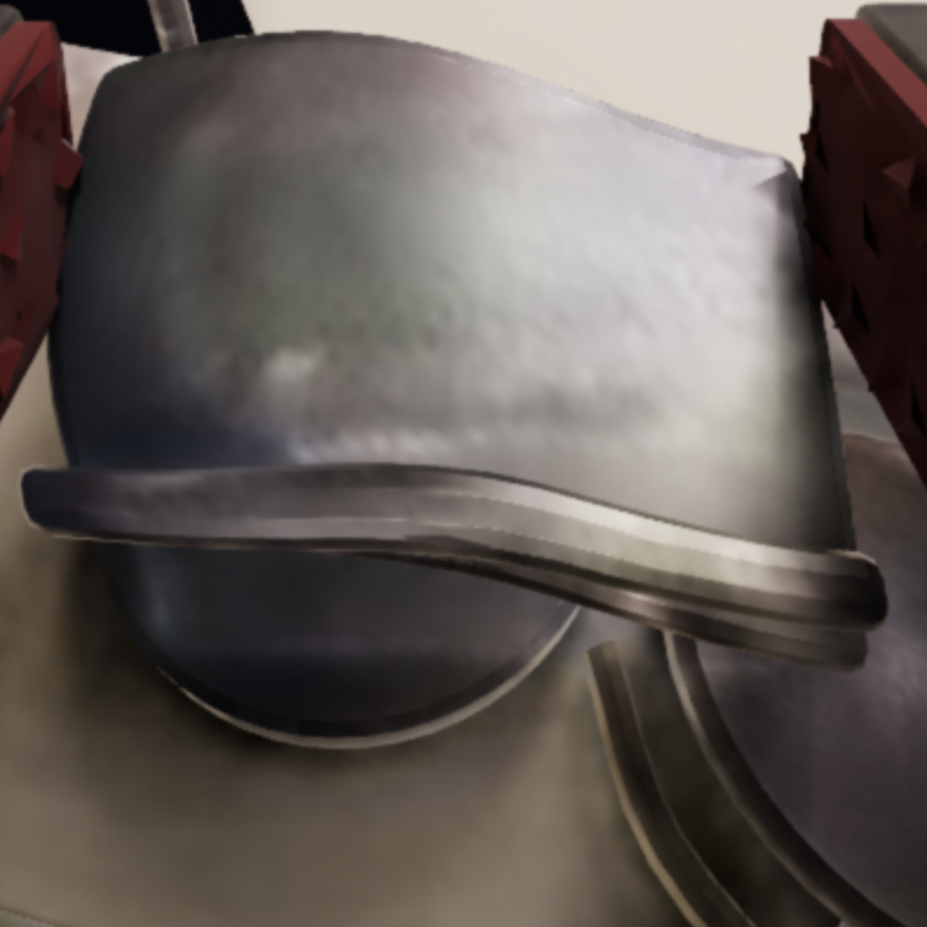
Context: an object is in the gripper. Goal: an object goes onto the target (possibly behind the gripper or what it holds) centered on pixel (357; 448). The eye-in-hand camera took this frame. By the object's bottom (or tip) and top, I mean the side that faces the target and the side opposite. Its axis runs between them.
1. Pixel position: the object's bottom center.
(458, 302)
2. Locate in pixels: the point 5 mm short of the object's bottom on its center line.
(459, 286)
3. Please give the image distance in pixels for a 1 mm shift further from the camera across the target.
12.6
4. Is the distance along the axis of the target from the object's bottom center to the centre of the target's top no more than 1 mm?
No
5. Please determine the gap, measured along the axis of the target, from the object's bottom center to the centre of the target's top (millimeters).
26.1 mm
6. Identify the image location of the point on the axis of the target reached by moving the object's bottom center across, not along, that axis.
(329, 301)
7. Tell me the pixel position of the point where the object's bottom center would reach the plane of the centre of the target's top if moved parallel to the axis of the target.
(457, 448)
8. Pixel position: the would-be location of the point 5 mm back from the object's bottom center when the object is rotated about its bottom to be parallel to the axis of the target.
(458, 263)
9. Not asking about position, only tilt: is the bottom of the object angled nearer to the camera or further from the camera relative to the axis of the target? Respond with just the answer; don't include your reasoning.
Further
